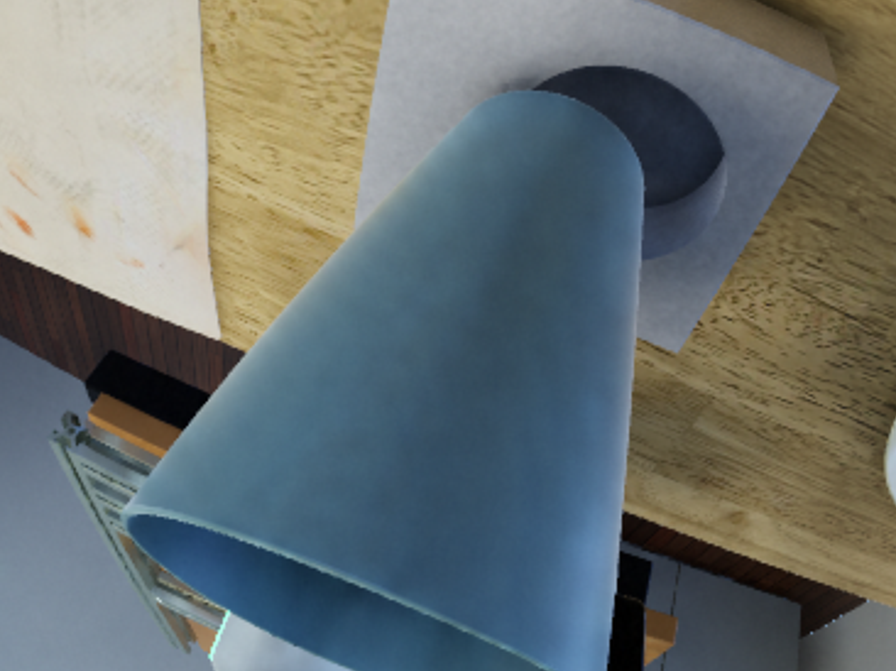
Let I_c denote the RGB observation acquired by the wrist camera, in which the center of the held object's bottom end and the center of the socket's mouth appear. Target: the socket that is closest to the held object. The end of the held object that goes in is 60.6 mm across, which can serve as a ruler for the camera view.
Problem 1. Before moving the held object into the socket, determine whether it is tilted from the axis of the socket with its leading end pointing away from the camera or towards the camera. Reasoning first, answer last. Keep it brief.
Leading end at (547, 171)
50 mm back along its center line: (487, 307)
If it were straight, that would be at (493, 288)
The difference has a component of 21.5 px away from the camera
At about 3.3 px/mm, that's 21.5 / 3.3 = 6.5 mm
Its tail end leans asin(6.5 / 50) = 7° that way, so its leading end points towards the camera
Answer: towards

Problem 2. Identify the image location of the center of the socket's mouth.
(612, 170)

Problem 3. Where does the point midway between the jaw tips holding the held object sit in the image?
(593, 613)

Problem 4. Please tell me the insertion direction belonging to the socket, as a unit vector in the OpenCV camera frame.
[0.24, -0.69, 0.68]

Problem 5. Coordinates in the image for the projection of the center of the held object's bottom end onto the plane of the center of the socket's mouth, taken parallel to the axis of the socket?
(551, 162)

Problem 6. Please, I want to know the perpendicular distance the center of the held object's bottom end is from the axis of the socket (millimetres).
16.8 mm
